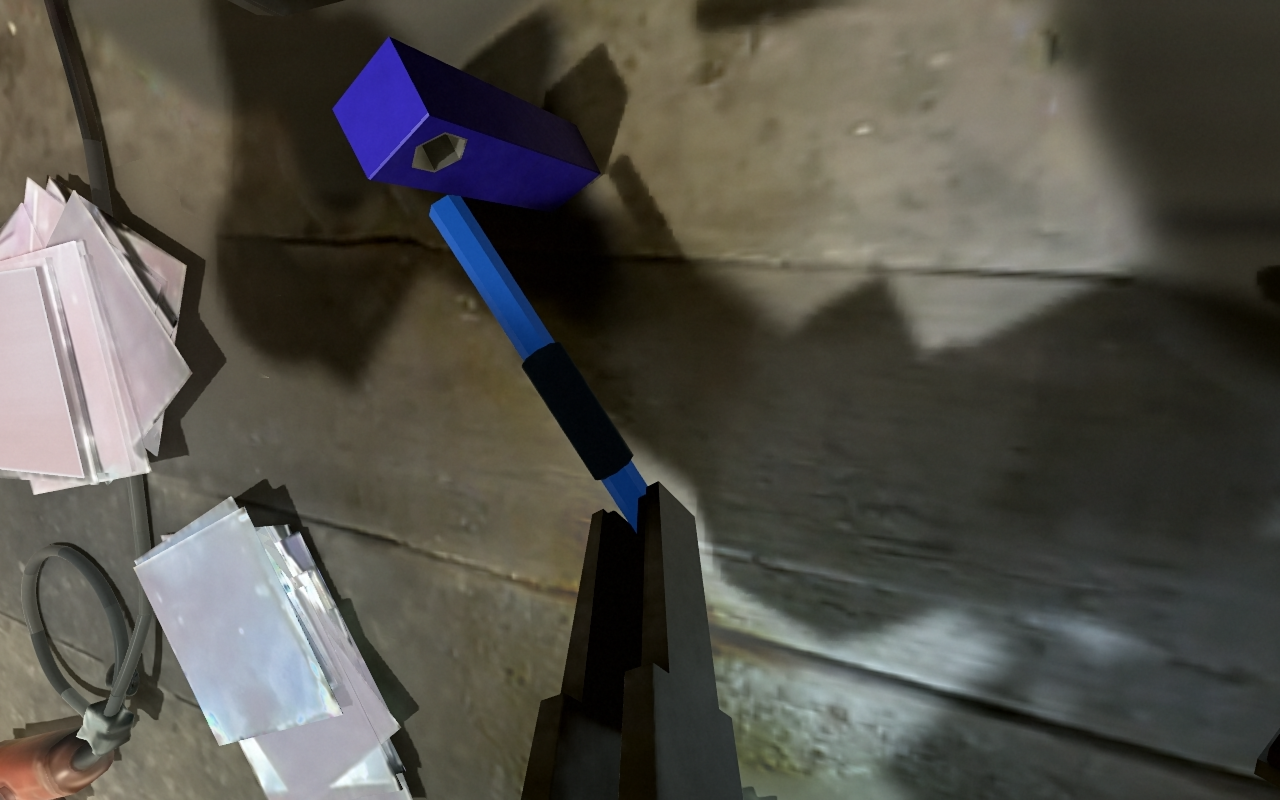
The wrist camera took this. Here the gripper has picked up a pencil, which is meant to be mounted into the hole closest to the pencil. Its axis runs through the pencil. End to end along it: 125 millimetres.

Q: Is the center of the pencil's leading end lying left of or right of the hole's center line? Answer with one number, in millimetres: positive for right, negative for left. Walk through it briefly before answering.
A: Leading end at (444, 205), hole at (439, 153)
Gap along the axis ≈ 13.9 mm
Pushed straight in, it lands at (419, 157)
Its miss has a component of 19.4 px left
Scale that way ≈ 3.93 px/mm
Offset = 19.4 / 3.93 = 4.9 mm
So: -4.9

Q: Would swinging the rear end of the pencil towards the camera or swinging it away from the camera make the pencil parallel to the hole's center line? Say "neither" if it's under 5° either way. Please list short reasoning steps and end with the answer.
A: Leading end at (444, 205)
50 mm back along its center line: (551, 370)
If it were straight, that would be at (534, 379)
The difference has a component of 0.6 px away from the camera
At about 0.49 px/mm, that's 0.6 / 0.49 = 1.2 mm
Its rear end leans asin(1.2 / 50) = 1° that way, so its leading end points towards the camera
So: neither

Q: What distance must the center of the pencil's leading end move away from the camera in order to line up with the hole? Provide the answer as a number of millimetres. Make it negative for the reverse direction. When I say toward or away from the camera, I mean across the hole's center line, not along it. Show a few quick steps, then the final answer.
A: Leading end at (444, 205), hole at (439, 153)
Gap along the axis ≈ 13.9 mm
Pushed straight in, it lands at (419, 157)
Its miss has a component of 4.0 px towards the camera
Scale that way ≈ 2.28 px/mm
Offset = 4.0 / 2.28 = 1.8 mm
So: +1.8

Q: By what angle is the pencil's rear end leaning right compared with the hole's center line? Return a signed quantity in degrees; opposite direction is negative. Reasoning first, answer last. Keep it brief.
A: Leading end at (444, 205)
50 mm back along its center line: (551, 370)
If it were straight, that would be at (534, 379)
The difference has a component of 19.6 px right
At about 3.93 px/mm, that's 19.6 / 3.93 = 5.0 mm
Its rear end leans asin(5.0 / 50) = 6° that way, so its leading end points left
So: +6

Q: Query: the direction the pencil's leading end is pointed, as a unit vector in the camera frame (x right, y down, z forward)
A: [-0.54, -0.84, -0.04]
